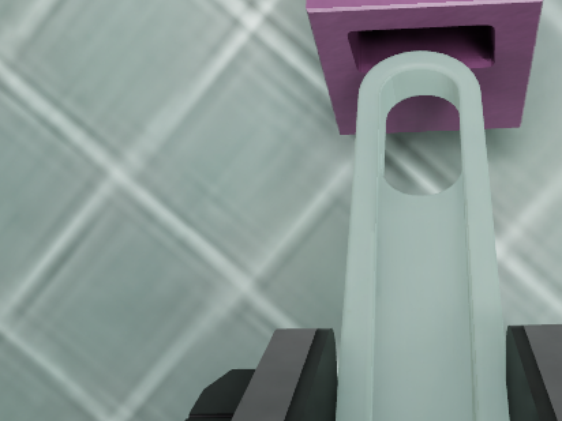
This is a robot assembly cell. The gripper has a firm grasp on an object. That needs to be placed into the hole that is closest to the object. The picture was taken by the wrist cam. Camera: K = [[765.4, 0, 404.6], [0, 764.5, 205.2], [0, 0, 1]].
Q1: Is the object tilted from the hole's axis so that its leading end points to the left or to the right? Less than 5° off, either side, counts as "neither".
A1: neither
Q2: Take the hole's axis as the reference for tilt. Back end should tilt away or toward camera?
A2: away
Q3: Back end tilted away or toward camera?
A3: toward
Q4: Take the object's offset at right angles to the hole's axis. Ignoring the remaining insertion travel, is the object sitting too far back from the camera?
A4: Yes.
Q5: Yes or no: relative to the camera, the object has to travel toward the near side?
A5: Yes
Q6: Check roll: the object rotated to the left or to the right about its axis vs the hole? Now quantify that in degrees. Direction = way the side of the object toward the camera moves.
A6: Right, 1°
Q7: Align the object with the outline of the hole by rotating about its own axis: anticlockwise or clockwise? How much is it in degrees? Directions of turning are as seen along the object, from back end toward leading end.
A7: Anticlockwise, 1°
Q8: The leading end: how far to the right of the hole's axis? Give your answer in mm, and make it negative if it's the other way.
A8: -0.2
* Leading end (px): [422, 64]
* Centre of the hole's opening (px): [423, 50]
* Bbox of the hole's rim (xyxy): [346, 24, 497, 73]
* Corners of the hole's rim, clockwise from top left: [346, 31], [497, 24], [493, 67], [355, 73]
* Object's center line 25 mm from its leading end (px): [422, 179]
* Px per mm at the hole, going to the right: 5.8
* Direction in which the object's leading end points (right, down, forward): [0.01, -0.83, 0.56]
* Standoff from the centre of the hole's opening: 1.1 mm
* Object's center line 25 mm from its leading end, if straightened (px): [426, 193]
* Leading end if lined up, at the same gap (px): [423, 55]
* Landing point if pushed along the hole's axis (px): [422, 58]
